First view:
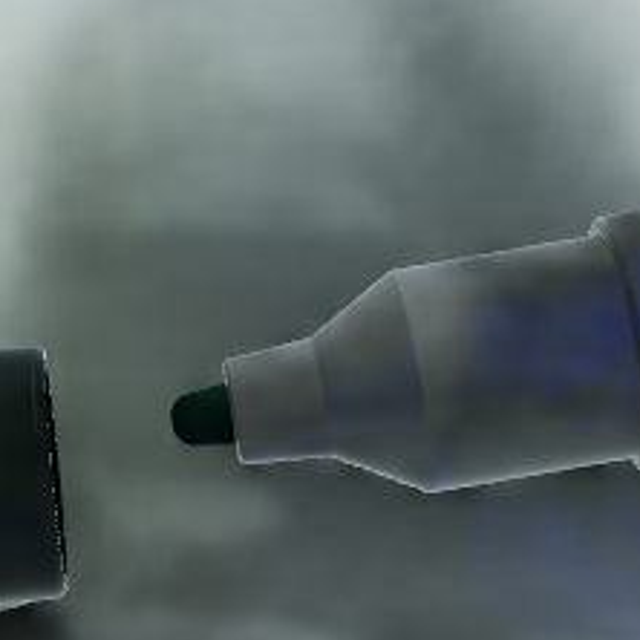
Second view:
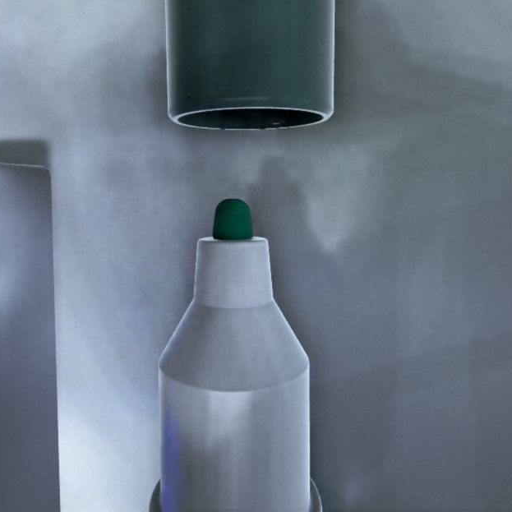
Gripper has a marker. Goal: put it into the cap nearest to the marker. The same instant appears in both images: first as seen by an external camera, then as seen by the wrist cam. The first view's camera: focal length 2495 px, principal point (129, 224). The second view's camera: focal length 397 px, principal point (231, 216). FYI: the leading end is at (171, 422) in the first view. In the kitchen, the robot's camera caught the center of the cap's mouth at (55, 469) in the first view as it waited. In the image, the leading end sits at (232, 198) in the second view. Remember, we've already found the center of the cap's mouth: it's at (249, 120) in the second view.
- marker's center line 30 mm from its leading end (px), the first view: (616, 345)
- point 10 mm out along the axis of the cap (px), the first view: (202, 455)
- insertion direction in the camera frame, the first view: [-0.99, 0.10, -0.01]
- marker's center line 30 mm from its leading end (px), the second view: (234, 492)
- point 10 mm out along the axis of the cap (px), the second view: (250, 214)
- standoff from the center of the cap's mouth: 8.1 mm
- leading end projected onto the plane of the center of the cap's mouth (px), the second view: (231, 116)
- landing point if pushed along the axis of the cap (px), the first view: (50, 434)

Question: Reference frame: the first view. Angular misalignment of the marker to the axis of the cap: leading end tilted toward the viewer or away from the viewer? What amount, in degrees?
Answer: away, 1 degree

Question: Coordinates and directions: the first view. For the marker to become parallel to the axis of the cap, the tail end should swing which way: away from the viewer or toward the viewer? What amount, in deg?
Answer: away, 1 degree

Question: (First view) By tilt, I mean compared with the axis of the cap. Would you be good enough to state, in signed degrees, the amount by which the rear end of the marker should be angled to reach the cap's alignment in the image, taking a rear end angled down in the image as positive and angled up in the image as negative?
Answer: +4°

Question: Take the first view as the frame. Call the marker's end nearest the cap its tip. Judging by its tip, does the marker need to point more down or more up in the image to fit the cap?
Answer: up

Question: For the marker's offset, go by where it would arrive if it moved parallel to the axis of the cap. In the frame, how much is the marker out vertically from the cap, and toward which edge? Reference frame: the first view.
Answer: 2.4 mm, toward the top edge

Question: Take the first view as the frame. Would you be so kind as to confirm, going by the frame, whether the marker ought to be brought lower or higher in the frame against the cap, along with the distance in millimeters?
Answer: Lower, 2.4 mm

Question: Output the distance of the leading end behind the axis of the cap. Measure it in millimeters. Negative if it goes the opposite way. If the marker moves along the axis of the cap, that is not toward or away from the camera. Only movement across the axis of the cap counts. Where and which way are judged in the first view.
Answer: -2.6

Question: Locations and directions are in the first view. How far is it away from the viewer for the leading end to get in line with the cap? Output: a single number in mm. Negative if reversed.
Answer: 2.6

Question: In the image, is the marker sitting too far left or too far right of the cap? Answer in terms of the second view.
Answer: Left

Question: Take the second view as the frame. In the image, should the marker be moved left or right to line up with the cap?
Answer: Right

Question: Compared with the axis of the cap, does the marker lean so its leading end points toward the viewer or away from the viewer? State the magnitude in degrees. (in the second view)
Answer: away, 4 degrees

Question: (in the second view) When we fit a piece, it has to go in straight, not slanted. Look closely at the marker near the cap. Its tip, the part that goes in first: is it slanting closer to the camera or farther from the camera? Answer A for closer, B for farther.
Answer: B
